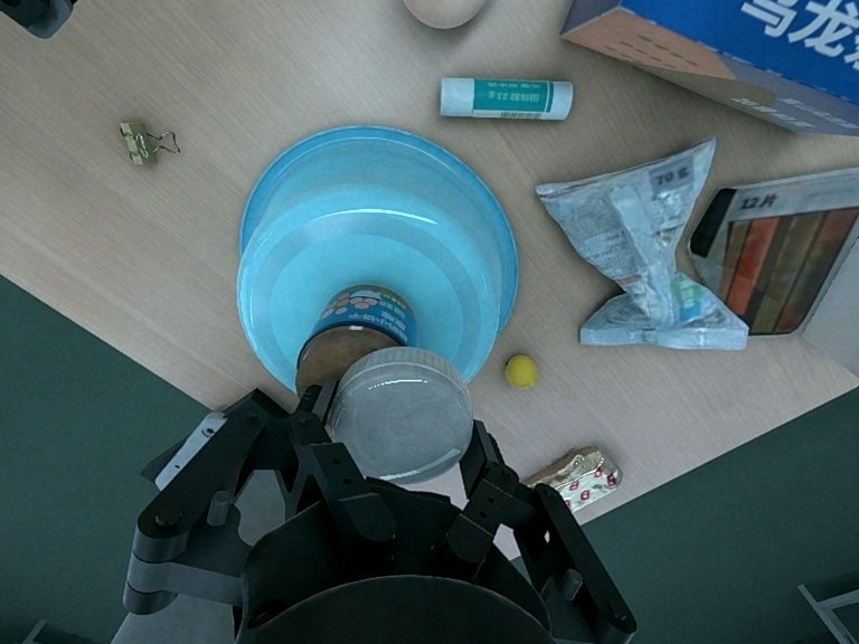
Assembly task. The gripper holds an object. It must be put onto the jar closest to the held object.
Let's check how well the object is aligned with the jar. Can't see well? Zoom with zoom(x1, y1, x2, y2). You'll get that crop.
zoom(180, 224, 600, 644)
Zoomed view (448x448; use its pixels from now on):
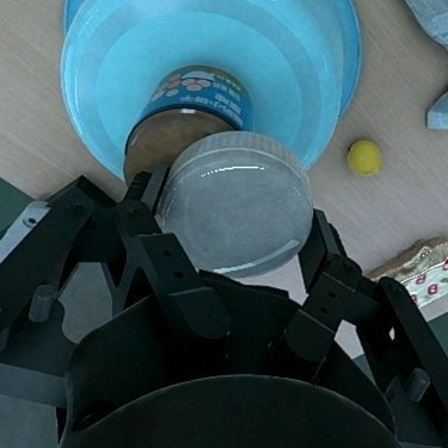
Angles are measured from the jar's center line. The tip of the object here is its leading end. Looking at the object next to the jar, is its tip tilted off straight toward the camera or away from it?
Its tip is tilted off away from the camera.
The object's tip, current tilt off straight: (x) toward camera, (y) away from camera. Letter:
y
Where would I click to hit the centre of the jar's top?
(184, 177)
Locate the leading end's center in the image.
(238, 192)
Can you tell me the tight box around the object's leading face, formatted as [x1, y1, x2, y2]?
[167, 130, 309, 246]
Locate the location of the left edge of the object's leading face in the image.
(167, 181)
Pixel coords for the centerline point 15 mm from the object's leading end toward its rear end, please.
(237, 212)
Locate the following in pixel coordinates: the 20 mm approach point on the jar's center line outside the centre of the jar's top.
(176, 205)
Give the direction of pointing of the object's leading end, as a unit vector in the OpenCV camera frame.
[-0.02, -0.42, 0.91]
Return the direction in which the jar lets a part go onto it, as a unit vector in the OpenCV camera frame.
[0.00, -0.50, 0.87]
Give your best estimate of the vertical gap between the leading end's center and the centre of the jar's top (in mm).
8.9
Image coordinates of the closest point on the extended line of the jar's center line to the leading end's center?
(181, 189)
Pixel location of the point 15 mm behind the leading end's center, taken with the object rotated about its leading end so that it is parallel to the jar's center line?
(236, 215)
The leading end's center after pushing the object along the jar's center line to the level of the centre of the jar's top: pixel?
(239, 180)
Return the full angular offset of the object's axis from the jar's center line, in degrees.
5
